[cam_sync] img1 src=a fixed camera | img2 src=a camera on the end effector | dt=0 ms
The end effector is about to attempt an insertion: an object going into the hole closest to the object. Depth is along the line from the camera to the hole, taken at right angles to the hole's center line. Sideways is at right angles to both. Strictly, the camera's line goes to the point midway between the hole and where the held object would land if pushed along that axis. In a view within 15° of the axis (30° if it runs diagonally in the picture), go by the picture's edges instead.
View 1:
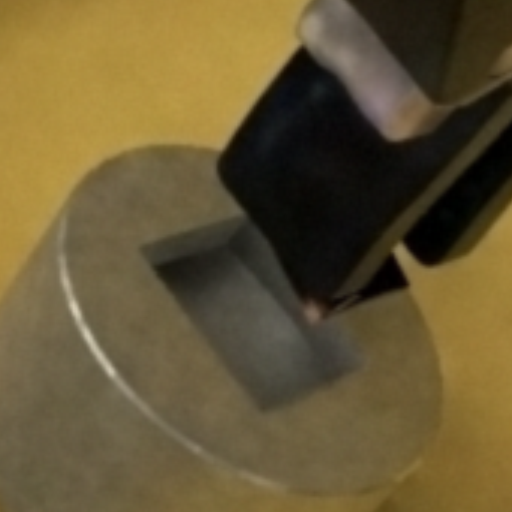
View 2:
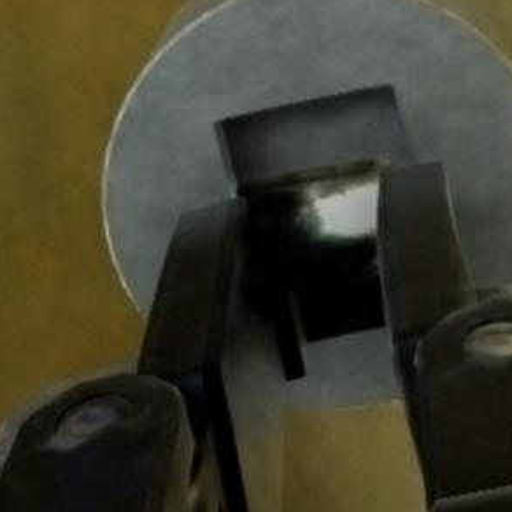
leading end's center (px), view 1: (317, 234)
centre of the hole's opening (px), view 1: (257, 306)
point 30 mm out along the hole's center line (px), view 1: (385, 150)
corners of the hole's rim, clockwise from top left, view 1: (135, 246), (255, 210), (377, 365), (260, 413)
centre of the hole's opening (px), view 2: (330, 203)
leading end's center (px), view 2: (335, 248)
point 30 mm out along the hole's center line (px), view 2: (330, 318)
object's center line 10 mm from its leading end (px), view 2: (337, 305)
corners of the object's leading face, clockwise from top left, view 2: (235, 179), (399, 151), (430, 314), (275, 339)
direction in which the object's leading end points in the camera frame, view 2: [-0.02, -0.37, 0.93]
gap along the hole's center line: 14 mm
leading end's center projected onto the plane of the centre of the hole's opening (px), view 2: (335, 201)
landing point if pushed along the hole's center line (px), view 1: (260, 304)
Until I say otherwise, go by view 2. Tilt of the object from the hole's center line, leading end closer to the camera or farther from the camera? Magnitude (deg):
10.9° closer
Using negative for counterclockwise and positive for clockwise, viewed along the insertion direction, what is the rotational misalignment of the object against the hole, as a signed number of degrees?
+1.7°
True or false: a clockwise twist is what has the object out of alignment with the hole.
True
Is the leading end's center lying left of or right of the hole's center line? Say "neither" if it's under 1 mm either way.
neither
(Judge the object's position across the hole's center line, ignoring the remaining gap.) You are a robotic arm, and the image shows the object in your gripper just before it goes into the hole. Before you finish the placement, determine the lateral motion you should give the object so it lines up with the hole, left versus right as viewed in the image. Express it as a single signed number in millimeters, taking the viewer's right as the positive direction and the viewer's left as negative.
-1 mm
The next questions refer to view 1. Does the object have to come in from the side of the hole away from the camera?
Yes
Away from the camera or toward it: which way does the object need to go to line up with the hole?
toward
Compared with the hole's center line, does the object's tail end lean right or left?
right
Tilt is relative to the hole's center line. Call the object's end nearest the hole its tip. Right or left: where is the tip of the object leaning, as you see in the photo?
left
